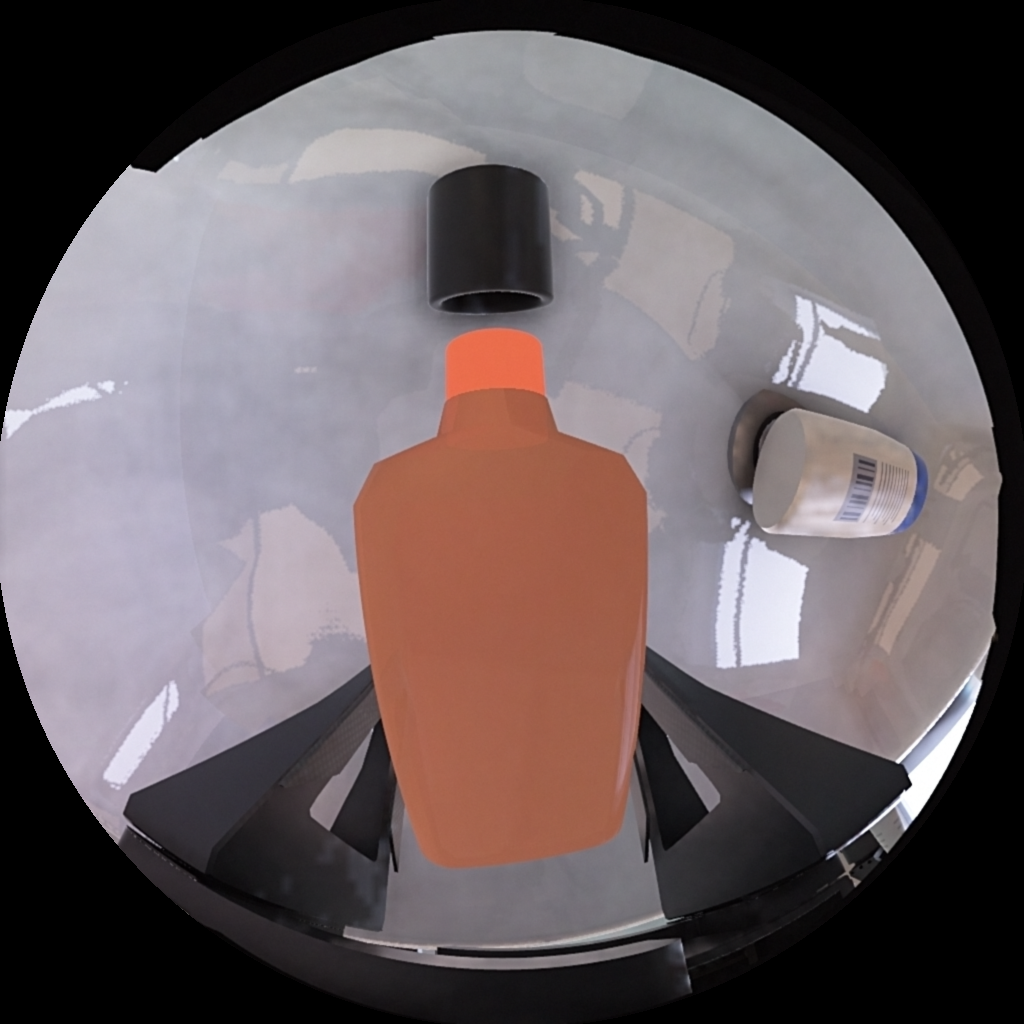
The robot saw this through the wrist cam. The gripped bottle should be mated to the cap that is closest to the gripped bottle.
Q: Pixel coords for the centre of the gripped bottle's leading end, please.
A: (493, 350)
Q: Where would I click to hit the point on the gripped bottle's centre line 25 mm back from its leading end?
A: (498, 450)
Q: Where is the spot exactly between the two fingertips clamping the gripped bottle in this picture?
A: (510, 665)
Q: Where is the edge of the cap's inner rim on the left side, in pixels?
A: (441, 307)
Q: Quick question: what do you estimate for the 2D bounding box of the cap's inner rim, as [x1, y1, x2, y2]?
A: [441, 292, 541, 313]
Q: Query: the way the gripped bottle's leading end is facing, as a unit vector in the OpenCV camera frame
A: [-0.05, -1.00, -0.02]
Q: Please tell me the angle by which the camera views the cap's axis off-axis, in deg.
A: 77.6°
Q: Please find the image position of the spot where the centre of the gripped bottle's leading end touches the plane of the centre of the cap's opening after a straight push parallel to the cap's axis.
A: (492, 302)
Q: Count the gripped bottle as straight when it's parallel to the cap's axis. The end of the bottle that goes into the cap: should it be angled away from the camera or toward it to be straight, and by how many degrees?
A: Toward the camera, 19.8°
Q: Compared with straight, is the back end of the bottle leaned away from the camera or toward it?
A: Toward the camera
